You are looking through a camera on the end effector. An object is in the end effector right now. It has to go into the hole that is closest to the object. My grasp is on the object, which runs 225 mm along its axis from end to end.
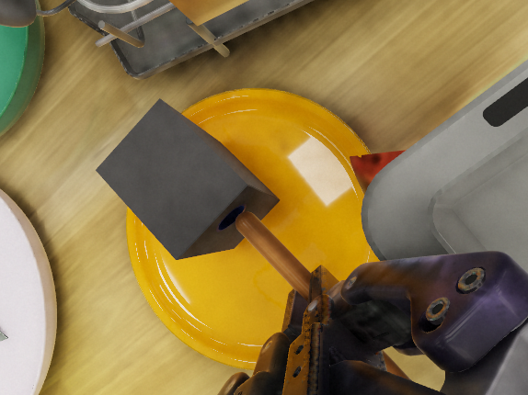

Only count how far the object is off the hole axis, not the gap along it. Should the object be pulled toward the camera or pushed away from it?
pushed
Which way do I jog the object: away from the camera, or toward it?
away
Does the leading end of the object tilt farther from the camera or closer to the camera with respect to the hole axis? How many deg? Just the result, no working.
8 degrees closer
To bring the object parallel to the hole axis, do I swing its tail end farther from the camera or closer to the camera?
Closer
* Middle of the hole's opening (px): [231, 217]
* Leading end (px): [238, 214]
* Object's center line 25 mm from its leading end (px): [277, 254]
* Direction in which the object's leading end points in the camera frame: [-0.70, -0.71, 0.10]
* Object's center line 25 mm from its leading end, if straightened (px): [277, 254]
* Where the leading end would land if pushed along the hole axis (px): [235, 211]
